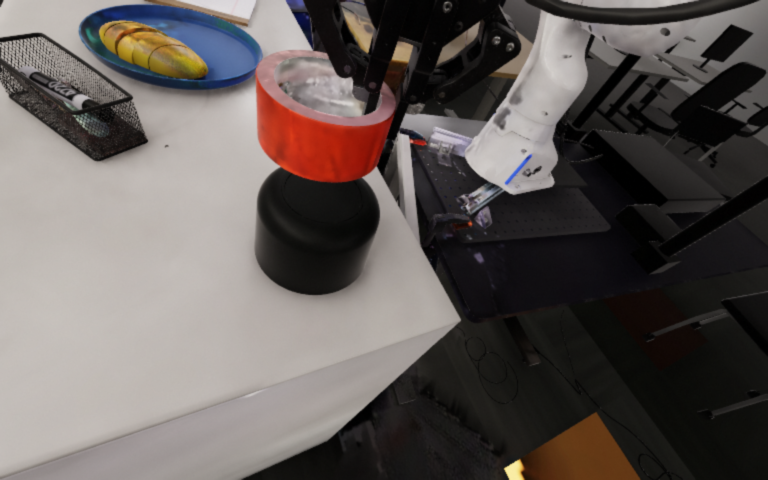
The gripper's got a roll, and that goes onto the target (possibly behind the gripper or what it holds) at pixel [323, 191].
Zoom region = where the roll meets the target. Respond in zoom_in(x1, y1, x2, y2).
zoom_in(240, 0, 490, 250)
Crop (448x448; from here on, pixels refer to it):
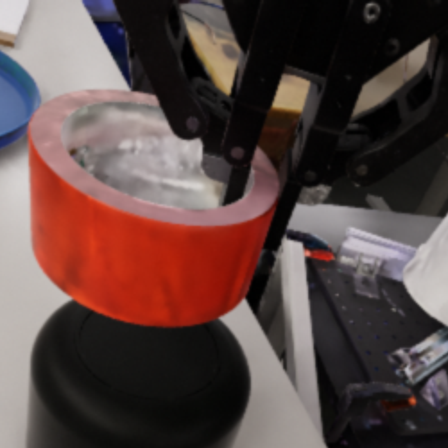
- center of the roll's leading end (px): [146, 254]
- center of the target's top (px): [149, 343]
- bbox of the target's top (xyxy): [68, 291, 224, 403]
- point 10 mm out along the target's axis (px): [152, 329]
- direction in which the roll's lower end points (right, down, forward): [-0.27, 0.61, 0.74]
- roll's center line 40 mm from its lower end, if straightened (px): [158, 172]
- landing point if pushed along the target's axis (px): [133, 333]
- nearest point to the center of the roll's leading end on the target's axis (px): [164, 265]
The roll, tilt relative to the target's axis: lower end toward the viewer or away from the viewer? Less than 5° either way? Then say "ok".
ok
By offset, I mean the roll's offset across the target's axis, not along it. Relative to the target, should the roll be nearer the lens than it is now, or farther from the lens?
Nearer
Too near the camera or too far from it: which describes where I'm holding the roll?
Too far from it.
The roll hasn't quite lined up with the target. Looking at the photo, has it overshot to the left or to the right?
It has overshot to the left.
